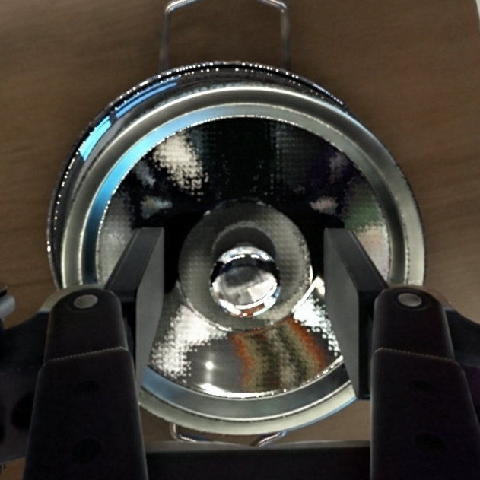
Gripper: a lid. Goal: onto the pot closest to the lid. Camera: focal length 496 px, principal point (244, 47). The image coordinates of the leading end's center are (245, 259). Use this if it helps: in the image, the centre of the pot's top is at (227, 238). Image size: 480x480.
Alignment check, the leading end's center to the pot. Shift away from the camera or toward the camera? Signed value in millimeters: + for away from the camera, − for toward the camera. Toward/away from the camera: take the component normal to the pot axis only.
-5.4
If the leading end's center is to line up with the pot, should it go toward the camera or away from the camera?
Toward
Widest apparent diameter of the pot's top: 358 px
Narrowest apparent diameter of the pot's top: 340 px
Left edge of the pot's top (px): (45, 244)
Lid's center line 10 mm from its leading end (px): (245, 278)
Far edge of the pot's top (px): (230, 405)
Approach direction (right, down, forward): [-0.03, -0.09, 1.00]
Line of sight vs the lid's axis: 28°
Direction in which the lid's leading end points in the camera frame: [-0.01, -0.08, 1.00]
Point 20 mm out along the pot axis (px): (226, 278)
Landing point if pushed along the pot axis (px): (244, 256)
